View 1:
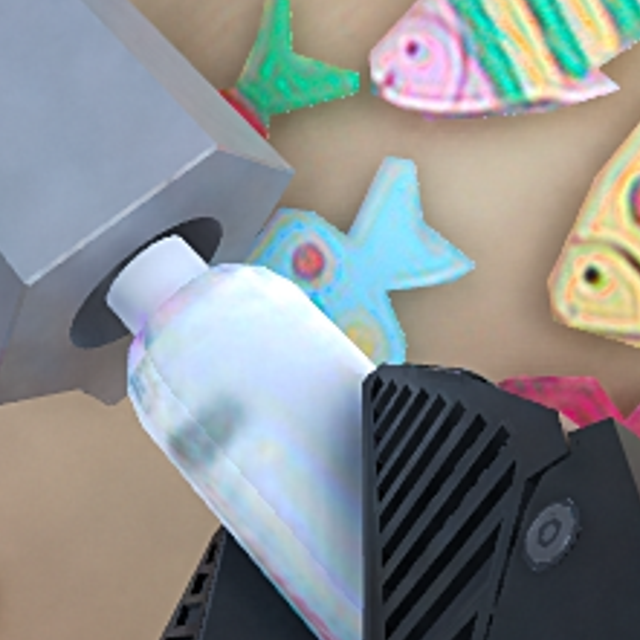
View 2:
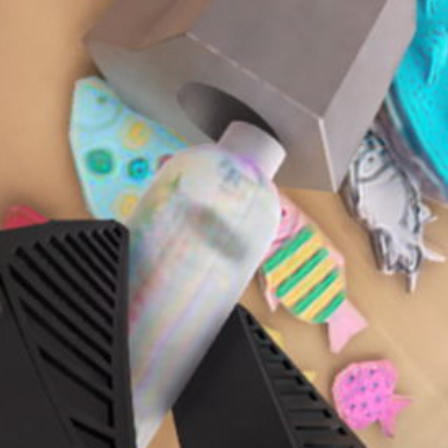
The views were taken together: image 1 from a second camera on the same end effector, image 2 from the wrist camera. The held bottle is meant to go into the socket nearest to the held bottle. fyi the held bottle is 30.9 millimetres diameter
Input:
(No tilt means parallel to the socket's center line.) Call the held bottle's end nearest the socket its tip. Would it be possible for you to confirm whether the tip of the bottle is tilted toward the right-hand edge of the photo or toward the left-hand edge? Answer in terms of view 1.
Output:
It is tilted toward the left-hand edge.
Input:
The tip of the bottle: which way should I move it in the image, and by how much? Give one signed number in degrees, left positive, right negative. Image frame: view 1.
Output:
-2°
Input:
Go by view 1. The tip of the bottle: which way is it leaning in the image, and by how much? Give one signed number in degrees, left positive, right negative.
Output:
2°
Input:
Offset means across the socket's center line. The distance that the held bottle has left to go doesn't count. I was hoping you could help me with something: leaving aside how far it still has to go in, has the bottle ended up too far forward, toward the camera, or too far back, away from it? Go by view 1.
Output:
forward
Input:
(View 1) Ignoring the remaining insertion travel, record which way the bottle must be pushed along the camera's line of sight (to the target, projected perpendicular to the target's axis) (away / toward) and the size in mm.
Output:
Away, 10.0 mm
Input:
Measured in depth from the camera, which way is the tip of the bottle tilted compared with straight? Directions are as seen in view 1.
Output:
Toward the camera
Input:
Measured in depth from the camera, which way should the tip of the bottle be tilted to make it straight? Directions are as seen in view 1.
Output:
Away from the camera
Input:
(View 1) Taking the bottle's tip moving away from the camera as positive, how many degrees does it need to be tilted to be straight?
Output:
2°
